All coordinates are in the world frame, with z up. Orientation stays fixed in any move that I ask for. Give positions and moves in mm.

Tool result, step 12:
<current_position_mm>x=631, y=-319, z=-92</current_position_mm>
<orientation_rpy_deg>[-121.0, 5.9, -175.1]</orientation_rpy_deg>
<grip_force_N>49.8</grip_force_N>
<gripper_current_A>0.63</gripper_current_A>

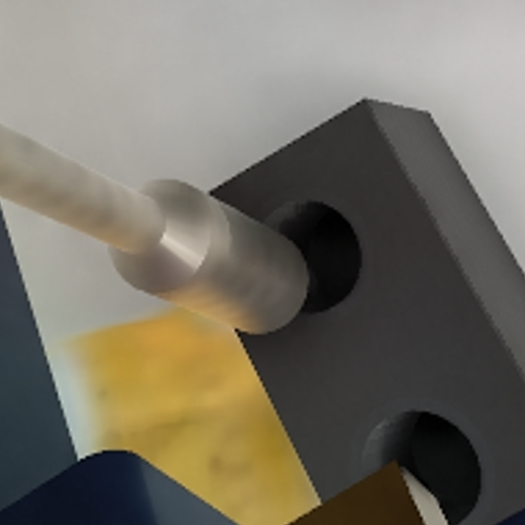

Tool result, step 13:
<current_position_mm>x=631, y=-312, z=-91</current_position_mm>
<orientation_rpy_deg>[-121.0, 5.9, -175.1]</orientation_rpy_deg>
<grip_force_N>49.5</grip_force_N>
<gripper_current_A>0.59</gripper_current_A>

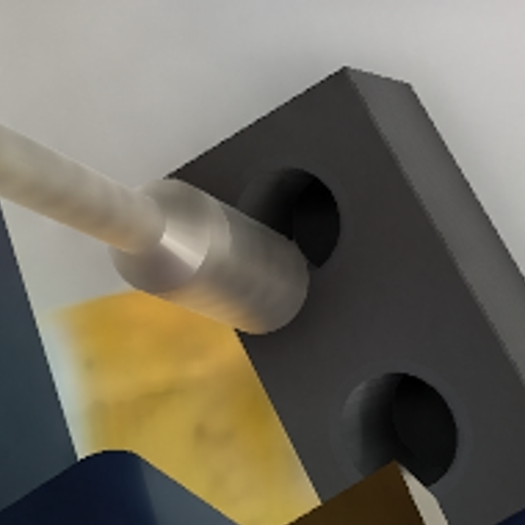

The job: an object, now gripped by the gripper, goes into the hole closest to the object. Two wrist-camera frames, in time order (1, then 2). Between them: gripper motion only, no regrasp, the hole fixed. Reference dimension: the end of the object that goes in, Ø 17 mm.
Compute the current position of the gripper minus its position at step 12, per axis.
x=0, y=7, z=1
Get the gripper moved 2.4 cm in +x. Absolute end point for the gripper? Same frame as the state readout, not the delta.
x=655, y=-312, z=-91
